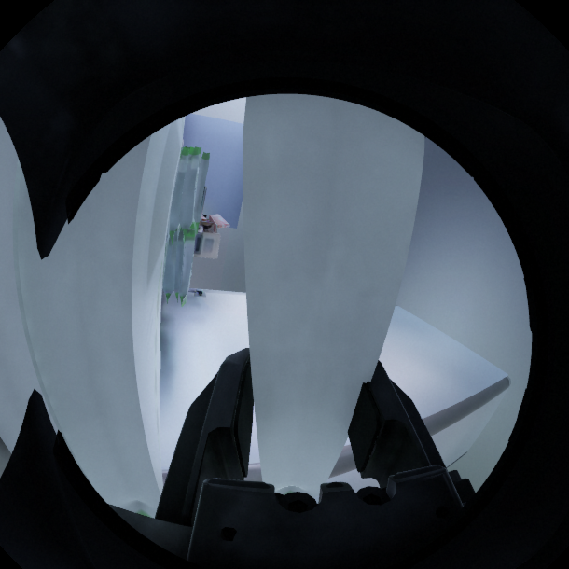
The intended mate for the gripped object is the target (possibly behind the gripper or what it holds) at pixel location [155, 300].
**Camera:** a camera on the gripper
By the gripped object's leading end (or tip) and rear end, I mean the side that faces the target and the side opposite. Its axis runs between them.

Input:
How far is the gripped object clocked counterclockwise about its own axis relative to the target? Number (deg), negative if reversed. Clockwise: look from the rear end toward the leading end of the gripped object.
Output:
+9
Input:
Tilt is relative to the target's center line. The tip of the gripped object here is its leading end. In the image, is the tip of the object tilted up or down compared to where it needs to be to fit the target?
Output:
down
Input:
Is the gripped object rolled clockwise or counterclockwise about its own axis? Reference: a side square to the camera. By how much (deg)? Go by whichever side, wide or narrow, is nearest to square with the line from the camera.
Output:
Counterclockwise, 33°
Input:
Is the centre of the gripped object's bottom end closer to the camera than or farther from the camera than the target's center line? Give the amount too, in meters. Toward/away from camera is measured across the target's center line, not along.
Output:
Hard to tell from this view: somewhere between 0.0270 m closer and 0.0030 m farther. I'd look again from closer, or from another side.
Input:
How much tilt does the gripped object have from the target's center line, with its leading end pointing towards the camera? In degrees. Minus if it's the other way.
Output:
-24
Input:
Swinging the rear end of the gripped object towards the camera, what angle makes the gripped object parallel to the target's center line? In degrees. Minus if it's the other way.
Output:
-24
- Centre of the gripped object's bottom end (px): [265, 307]
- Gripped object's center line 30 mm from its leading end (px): [323, 309]
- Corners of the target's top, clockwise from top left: [189, 28], [184, 138], [167, 515], [161, 365]
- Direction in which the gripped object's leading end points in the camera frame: [-1.00, -0.03, -0.01]
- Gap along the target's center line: 0.0561 m
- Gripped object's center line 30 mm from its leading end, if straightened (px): [315, 310]
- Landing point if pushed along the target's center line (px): [154, 300]
